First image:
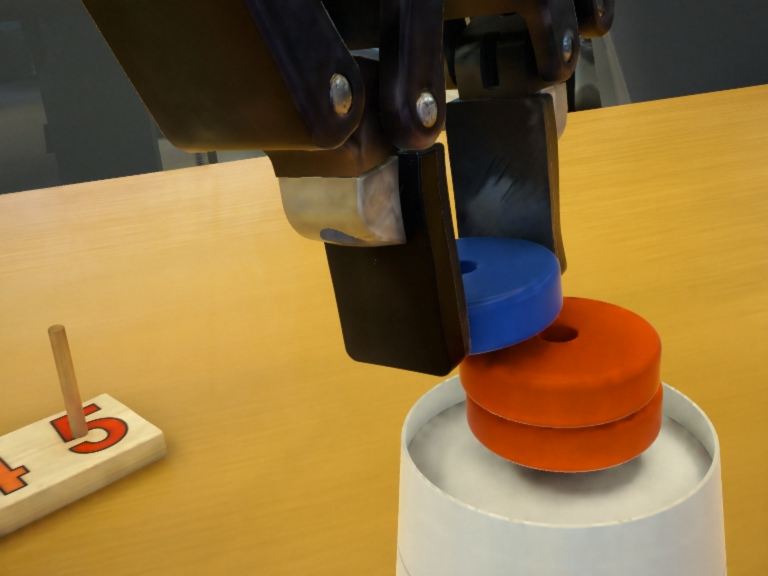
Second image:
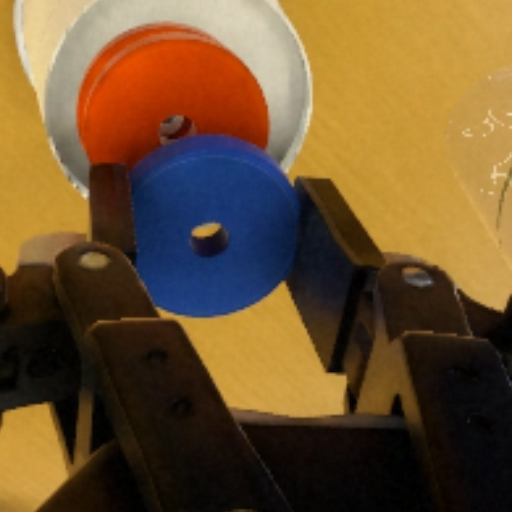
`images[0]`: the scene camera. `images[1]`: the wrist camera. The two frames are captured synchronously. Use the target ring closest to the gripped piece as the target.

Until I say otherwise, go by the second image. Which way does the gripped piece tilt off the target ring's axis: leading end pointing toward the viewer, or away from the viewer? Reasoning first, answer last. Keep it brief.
If it were straight, the gripped piece would be seen about 24° from end-on
It's seen about 28° from end-on
Its back end leans 28 - 24 = 4° away from the viewer, so its leading end points toward the viewer
So: toward

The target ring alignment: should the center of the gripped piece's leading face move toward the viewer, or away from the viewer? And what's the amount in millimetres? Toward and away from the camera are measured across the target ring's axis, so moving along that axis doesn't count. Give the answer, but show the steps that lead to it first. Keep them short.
The second image: leading end at (202, 217), target ring at (177, 134)
The first image: leading end at (463, 315), target ring at (557, 332)
Let g be the gap along the axis, d the offset away from the second image's camera, and s the offset to the right in the second image
s ≈ -0.6 mm
In the second image it looks 17.6 mm out along the axis: 0.31 g + 0.95 d + 0.01 s = 17.6
In the first image it looks 3.0 mm out along the axis: 0.9 g - 0.44 s = 3.0
Solving: g = 3.0 mm, d = 17.5 mm
So: toward, 17.5 mm

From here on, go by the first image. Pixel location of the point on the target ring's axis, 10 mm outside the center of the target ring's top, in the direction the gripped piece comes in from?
(557, 283)

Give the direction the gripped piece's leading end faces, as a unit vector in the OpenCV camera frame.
[0.16, 0.92, 0.35]

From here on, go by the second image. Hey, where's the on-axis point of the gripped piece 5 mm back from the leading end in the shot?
(205, 228)

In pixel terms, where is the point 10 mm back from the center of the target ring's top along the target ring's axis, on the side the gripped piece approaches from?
(182, 149)

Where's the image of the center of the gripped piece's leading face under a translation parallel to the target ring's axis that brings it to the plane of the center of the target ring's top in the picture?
(200, 211)

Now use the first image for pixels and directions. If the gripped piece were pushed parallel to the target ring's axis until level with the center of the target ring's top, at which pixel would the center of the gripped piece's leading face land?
(464, 330)

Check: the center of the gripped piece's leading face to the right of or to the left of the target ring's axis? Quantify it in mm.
left, 17.4 mm
